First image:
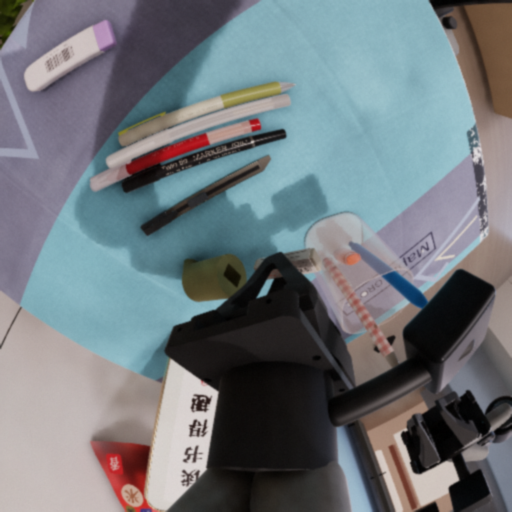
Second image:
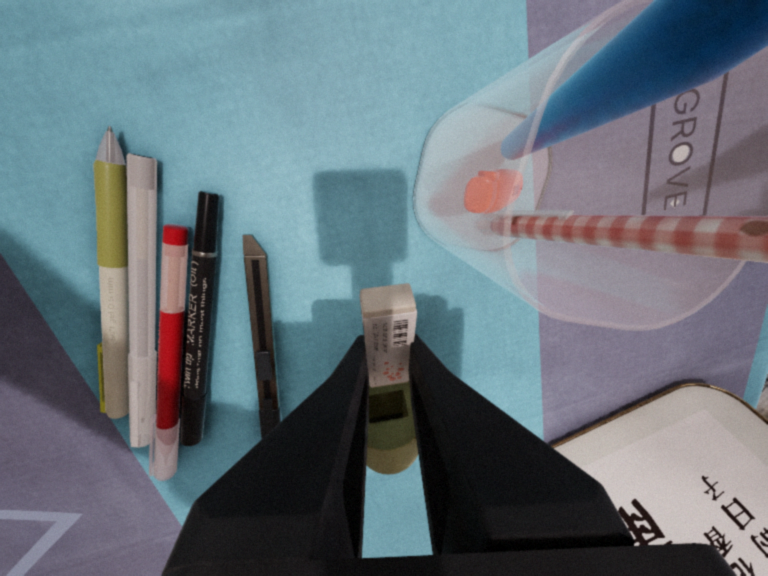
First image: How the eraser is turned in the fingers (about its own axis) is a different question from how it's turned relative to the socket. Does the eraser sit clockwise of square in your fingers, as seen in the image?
No
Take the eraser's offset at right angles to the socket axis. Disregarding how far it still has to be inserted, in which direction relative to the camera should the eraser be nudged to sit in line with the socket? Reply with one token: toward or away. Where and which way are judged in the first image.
toward
